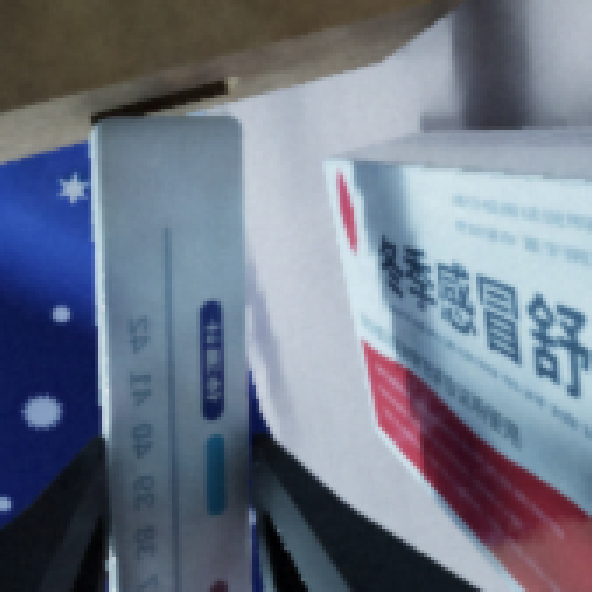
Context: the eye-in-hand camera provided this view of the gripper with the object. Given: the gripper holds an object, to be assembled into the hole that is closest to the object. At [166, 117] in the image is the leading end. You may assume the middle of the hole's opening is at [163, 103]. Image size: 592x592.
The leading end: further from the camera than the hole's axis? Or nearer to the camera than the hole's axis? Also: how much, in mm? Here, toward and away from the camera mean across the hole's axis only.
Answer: Can't tell exactly from this view: somewhere between 8 mm nearer and 4 mm further. I'd look again from closer, or from another side.
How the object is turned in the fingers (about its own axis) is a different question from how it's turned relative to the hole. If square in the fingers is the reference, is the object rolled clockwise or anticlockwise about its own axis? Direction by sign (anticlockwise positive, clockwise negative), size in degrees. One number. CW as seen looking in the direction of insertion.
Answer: -19
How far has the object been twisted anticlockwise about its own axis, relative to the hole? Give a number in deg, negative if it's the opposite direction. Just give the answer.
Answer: -11
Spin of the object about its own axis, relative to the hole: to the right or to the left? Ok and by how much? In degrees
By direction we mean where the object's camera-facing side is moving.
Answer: 11° right
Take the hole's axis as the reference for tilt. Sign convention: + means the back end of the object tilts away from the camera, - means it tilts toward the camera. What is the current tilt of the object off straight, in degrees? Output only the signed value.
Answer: +2
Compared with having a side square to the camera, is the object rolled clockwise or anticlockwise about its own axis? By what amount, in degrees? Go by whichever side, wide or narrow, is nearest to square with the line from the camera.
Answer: 19° clockwise
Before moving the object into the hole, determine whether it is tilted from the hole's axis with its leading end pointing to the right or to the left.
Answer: right
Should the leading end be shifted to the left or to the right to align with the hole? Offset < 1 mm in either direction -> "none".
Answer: none
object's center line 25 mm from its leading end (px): [170, 247]
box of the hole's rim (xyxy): [90, 76, 238, 126]
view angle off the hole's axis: 76°
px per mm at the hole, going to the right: 5.1
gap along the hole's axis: 3 mm
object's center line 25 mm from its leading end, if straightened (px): [201, 242]
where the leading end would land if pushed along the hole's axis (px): [161, 99]
